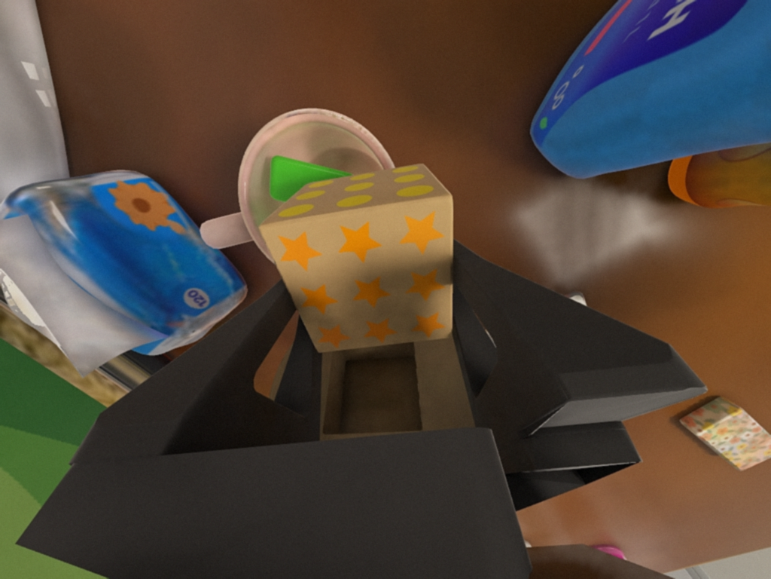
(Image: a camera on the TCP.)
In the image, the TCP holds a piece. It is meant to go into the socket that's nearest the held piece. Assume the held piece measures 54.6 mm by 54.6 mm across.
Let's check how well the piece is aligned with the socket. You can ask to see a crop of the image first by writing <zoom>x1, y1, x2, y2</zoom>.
<zoom>220, 130, 650, 560</zoom>
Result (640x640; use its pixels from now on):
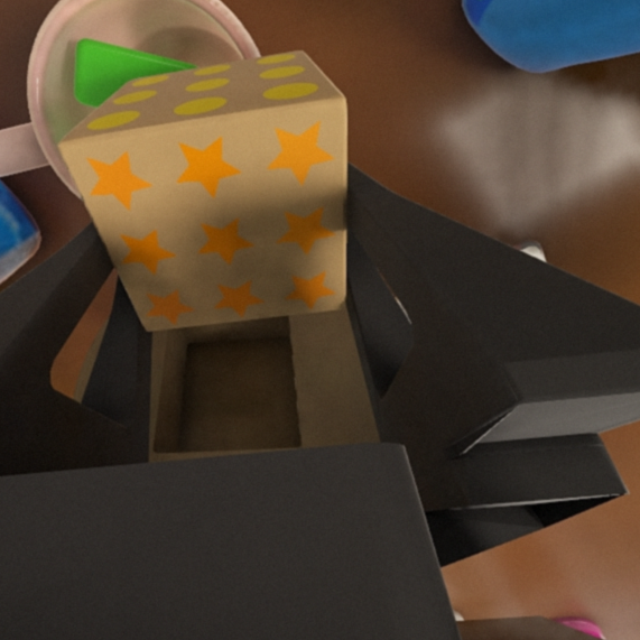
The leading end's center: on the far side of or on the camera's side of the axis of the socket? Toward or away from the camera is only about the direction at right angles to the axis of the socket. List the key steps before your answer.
Leading end at [243, 259], socket at [227, 373]
Gap along the axis ≈ 54.3 mm
Pushed straight in, it lands at [259, 328]
Its miss has a component of 30.7 px away from the camera
Scale that way ≈ 2.24 px/mm
Offset = 30.7 / 2.24 = 13.7 mm
So: far side
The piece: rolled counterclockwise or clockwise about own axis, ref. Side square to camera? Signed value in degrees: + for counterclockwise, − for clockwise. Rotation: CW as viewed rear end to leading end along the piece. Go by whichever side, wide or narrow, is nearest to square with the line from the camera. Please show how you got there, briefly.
Across its leading end, its midline runs from [163, 269] to [326, 248]
Square to the camera, that would run from [161, 276] to [324, 242]
So it's rolled about 7° clockwise
So: -7
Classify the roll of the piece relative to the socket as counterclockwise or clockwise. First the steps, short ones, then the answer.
Across its leading end, its midline runs from [163, 269] to [326, 248]
Matched to the socket, that would run from [163, 267] to [327, 250]
So it's rolled about 2° counterclockwise
So: counterclockwise
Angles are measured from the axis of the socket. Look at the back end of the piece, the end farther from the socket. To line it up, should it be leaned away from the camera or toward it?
Toward it
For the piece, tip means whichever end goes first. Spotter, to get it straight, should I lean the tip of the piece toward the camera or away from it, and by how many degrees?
Away from the camera, 16°
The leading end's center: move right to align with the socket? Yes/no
no
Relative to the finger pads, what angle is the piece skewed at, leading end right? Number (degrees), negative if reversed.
0
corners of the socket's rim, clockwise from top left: [169, 316], [288, 307], [302, 447], [152, 453]
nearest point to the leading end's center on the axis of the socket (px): [197, 315]
